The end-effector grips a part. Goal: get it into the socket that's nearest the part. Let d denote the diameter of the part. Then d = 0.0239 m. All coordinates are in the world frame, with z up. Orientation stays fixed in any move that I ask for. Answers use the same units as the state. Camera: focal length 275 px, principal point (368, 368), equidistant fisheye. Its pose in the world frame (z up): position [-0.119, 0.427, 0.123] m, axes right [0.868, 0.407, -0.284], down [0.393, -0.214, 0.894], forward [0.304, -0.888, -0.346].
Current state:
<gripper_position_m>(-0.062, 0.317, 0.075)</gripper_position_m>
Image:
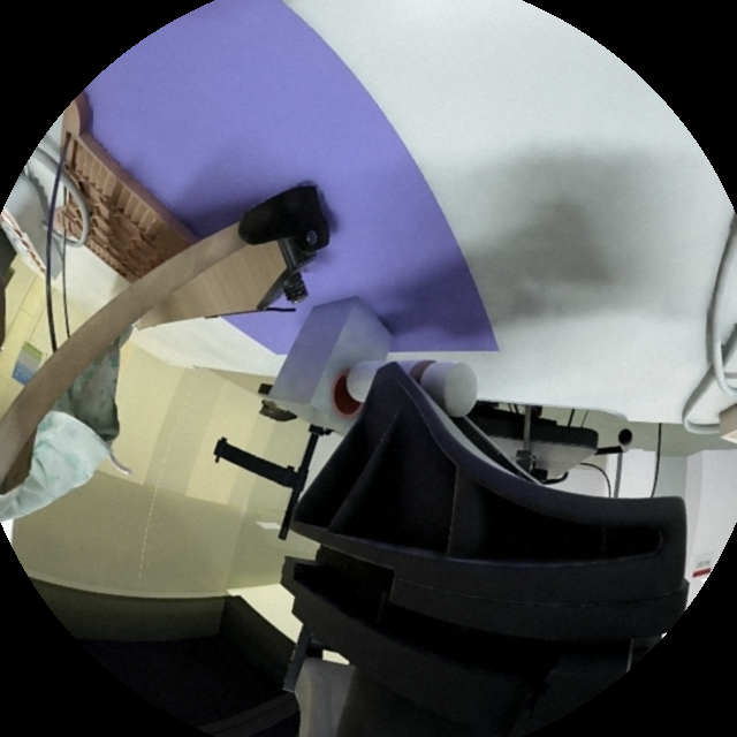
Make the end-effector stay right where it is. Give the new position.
(-0.062, 0.317, 0.075)

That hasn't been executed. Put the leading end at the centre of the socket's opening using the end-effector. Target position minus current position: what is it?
(-0.004, -0.003, 0.009)
